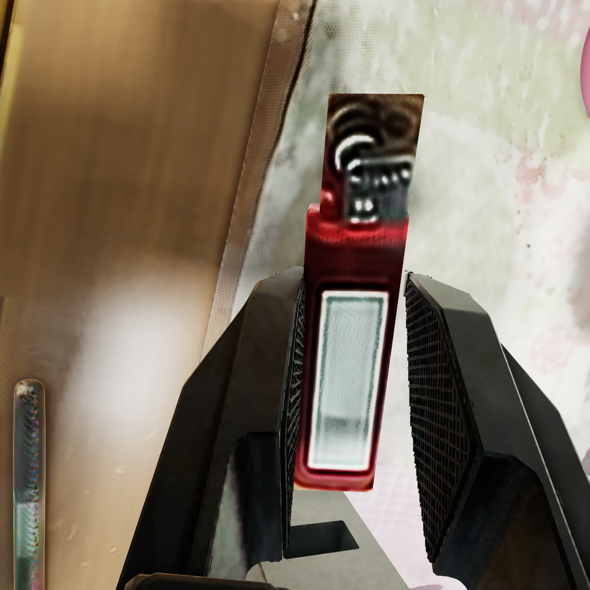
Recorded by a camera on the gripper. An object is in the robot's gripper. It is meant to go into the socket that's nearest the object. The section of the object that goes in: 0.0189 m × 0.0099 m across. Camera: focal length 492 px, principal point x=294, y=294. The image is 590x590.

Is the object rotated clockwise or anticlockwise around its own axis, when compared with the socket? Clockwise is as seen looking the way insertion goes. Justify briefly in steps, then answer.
Across its leading end, its midline runs from x=293, y=476 to x=371, y=482
Matched to the socket, that would run from x=295, y=487 to x=367, y=472
So it's rolled about 23° clockwise
=> clockwise
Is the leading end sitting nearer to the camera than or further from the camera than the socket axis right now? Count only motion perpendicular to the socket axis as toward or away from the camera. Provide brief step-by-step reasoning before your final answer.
Leading end at x=332, y=479, socket at x=315, y=538
Gap along the axis ≈ 14.8 mm
Pushed straight in, it lands at x=323, y=532
Its miss has a component of 7.1 px further from the camera
Scale that way ≈ 2.72 px/mm
Offset = 7.1 / 2.72 = 2.6 mm
=> further
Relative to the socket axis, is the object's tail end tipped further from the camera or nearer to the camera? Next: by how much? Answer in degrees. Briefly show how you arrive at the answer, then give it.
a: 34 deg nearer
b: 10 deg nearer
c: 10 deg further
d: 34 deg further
If it were straight, the object would be seen about 58° from end-on
It's seen about 48° from end-on
Its tail end leans 58 - 48 = 10° nearer to the camera, so its leading end points further from the camera
=> b
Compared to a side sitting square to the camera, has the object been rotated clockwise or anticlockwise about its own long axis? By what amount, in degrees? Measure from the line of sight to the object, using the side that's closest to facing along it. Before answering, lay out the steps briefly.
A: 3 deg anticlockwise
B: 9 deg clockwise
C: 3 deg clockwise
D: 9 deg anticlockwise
Across its leading end, its midline runs from x=293, y=476 to x=371, y=482
Square to the camera, that would run from x=293, y=475 to x=371, y=484
So it's rolled about 3° anticlockwise
=> A
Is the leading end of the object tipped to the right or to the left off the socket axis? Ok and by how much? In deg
right, 4 deg
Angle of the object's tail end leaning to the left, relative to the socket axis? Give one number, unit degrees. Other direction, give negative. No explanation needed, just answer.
4
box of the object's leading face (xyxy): [291, 462, 372, 498]
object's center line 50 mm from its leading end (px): x=347, y=288
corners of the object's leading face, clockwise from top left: x=295, y=462, x=369, y=468, x=372, y=498, x=291, y=491
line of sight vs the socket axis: 52 deg
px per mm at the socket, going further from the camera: 2.8
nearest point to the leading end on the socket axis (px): x=324, y=484
